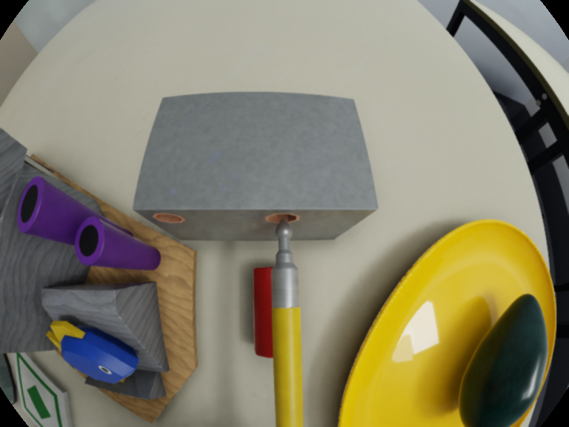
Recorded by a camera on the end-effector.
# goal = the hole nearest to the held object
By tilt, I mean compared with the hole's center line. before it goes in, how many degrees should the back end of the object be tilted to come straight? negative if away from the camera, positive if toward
-3°

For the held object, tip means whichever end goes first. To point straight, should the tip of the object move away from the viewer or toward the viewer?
toward
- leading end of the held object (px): (283, 219)

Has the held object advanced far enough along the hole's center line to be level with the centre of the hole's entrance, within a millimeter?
yes
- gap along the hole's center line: 0.1 cm
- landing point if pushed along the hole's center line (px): (283, 218)
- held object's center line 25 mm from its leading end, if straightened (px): (285, 291)
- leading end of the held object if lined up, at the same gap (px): (282, 220)
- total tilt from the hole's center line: 3 degrees
